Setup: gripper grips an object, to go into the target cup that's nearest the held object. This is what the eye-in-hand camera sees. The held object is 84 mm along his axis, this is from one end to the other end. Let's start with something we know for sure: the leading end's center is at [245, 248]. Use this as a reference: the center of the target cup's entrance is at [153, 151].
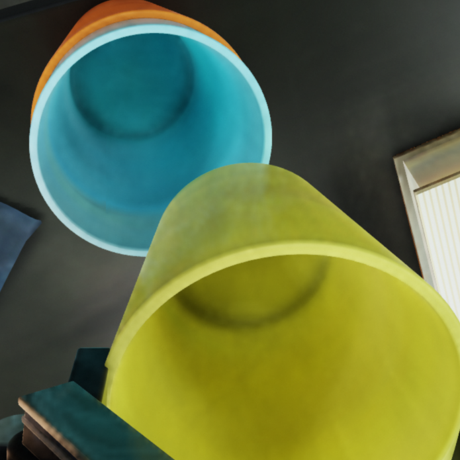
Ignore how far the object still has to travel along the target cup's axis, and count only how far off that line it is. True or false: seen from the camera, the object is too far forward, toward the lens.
False
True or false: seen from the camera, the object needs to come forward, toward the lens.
True
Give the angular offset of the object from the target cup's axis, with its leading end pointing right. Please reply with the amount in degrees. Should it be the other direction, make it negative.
+4.6
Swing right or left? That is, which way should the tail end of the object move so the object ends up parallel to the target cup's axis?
right
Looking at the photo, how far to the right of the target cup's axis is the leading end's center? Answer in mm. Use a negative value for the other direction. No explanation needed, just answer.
+16.4
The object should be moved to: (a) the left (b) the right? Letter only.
a
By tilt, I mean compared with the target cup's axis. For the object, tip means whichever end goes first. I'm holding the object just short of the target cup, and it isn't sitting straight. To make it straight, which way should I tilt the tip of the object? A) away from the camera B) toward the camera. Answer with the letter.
B
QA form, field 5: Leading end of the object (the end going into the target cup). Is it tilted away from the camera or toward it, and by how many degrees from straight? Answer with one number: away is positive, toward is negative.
6.2°
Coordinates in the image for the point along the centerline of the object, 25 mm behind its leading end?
[254, 286]
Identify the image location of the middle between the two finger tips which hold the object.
[272, 379]
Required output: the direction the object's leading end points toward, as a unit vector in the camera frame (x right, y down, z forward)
[-0.03, -0.47, 0.88]
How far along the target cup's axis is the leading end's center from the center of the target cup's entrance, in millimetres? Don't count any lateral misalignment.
31.0 mm
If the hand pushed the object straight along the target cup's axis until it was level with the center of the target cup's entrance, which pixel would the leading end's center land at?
[226, 205]
